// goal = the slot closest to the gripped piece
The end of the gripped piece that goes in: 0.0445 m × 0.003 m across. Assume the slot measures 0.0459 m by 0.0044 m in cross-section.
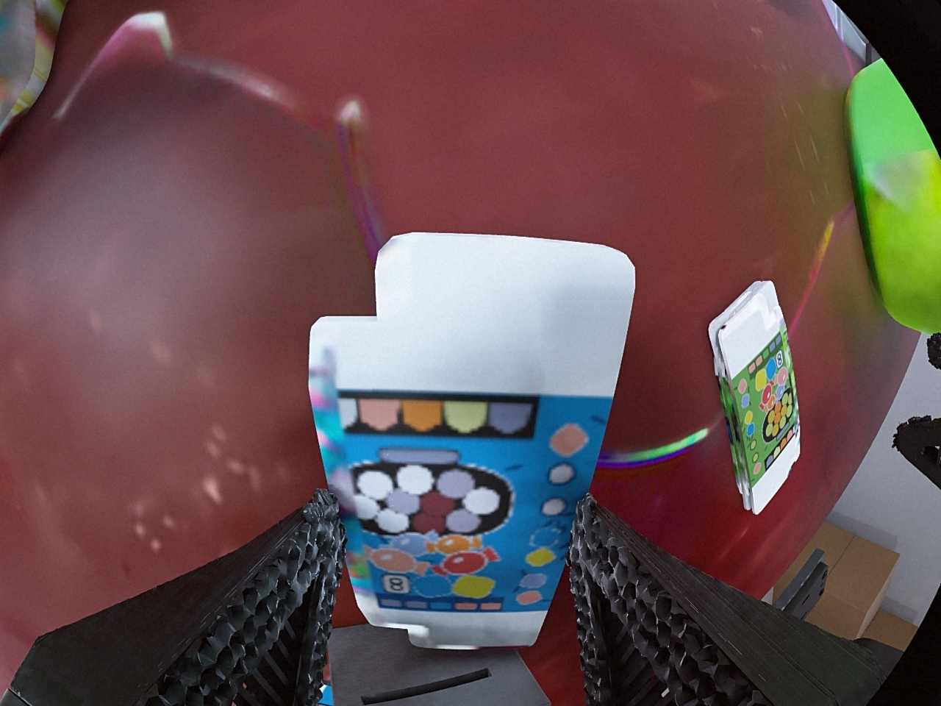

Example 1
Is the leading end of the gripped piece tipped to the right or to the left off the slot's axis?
left
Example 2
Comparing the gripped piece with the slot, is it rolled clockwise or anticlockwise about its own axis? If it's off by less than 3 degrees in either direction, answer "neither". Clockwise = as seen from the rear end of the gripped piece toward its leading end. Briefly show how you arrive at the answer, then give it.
Across its leading end, its midline runs from [416, 644] to [527, 644]
Matched to the slot, that would run from [418, 658] to [523, 630]
So it's rolled about 18° clockwise
Answer: clockwise
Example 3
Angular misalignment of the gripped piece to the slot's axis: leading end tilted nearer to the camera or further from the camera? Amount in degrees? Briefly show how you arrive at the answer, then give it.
If it were straight, the gripped piece would be seen about 42° from end-on
It's seen about 26° from end-on
Its rear end leans 42 - 26 = 16° nearer to the camera, so its leading end points further from the camera
Answer: 16 degrees further
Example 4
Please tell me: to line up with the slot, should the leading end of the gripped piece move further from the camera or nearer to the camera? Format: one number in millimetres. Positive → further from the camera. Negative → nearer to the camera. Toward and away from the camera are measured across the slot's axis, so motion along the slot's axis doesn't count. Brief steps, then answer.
Leading end at [472, 645], slot at [426, 688]
Gap along the axis ≈ 5.9 mm
Pushed straight in, it lands at [473, 655]
Its miss has a component of 26.7 px further from the camera
Scale that way ≈ 2.02 px/mm
Offset = 26.7 / 2.02 = 13.2 mm
Answer: -13.2
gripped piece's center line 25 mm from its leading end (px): [476, 614]
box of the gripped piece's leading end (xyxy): [416, 640, 528, 648]
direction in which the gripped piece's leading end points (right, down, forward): [-0.05, 0.91, 0.41]
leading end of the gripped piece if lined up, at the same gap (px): [424, 679]
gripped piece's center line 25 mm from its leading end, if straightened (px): [467, 598]
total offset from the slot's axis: 22.6 mm
